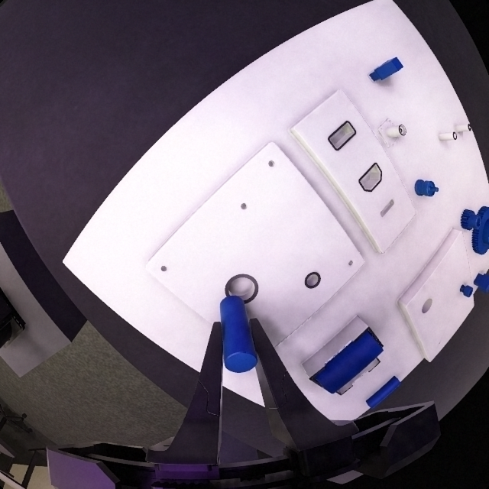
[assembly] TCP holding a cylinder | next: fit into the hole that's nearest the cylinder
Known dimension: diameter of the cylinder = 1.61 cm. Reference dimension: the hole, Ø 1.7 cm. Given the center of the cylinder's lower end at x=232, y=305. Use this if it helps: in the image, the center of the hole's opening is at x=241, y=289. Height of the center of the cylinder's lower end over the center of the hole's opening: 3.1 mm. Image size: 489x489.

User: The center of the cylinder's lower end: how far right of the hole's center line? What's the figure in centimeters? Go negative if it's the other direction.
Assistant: -0.9

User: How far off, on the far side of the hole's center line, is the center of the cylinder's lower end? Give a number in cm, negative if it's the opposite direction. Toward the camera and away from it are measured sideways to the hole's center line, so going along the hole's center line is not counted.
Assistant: +0.8

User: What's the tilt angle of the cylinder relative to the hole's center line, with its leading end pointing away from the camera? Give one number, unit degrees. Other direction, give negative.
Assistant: -6

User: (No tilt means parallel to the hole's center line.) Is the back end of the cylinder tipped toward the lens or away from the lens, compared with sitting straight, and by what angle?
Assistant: Away from the lens, 6°

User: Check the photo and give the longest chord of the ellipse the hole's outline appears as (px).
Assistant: 27 px

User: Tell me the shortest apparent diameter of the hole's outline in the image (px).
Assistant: 23 px

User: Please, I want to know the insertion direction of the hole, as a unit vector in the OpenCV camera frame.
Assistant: [-0.15, -0.26, 0.95]

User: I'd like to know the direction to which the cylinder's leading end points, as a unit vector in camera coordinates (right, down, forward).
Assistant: [-0.13, -0.36, 0.92]

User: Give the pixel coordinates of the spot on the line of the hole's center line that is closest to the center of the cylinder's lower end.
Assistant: x=242, y=291

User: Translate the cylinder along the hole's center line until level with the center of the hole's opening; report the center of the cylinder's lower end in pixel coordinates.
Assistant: x=231, y=303
